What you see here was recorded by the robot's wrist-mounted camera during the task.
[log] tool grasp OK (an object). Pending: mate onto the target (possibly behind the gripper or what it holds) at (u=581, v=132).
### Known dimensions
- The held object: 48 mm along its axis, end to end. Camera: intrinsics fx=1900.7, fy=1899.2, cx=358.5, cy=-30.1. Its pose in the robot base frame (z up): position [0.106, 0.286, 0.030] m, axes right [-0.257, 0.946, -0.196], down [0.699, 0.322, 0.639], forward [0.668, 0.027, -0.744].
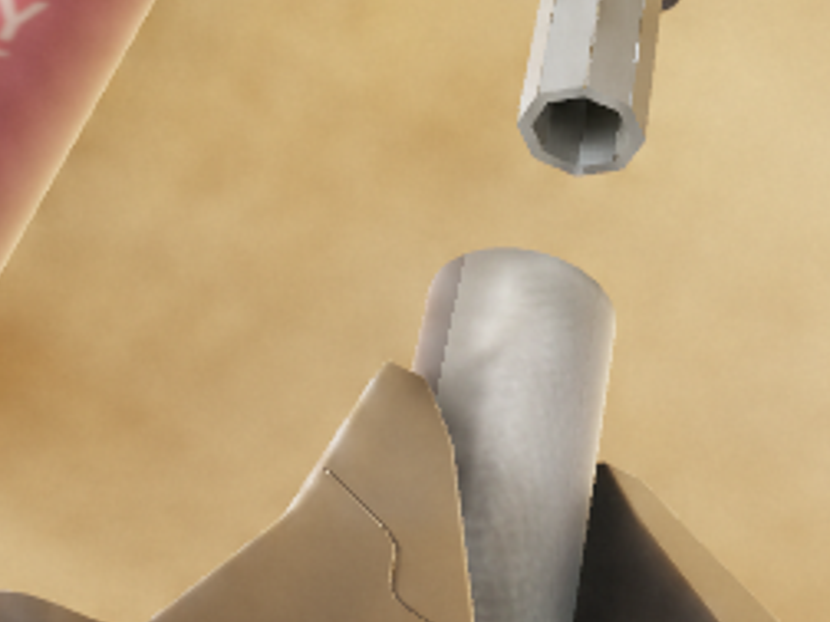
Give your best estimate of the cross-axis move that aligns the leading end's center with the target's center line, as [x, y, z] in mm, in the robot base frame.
[1.0, 3.2, 0.0]

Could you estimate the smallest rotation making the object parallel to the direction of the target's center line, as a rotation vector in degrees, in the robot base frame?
[0, -1, 0]

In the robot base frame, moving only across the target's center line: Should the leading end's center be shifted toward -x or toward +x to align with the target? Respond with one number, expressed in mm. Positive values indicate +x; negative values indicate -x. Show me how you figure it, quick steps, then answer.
Move to the right ≈ 2.8 mm, along [-0.22, 0.98, 0.00]
Move further from the camera ≈ 1.7 mm, along [0.98, 0.22, 0.00]
x: 2.8 × -0.22 + 1.7 × 0.98 = 1.0 mm
Answer: 1.0

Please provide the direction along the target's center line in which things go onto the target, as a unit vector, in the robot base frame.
[0.00, 0.00, -1.00]

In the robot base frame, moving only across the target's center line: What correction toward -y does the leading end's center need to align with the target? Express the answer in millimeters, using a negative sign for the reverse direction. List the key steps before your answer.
Move to the right ≈ 2.8 mm, along [-0.22, 0.98, 0.00]
Move further from the camera ≈ 1.7 mm, along [0.98, 0.22, 0.00]
y: 2.8 × 0.98 + 1.7 × 0.22 = 3.1 mm
Answer: -3.1

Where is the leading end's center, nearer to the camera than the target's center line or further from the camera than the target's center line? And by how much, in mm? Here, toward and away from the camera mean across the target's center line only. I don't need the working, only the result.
nearer, 1.7 mm

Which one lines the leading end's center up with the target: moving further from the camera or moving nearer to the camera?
further

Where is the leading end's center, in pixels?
[521, 310]

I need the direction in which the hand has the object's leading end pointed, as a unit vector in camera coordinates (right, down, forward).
[0.20, -0.65, 0.73]

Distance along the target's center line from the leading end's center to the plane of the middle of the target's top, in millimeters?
25.4 mm

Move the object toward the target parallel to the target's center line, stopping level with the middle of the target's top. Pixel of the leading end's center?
[554, 115]
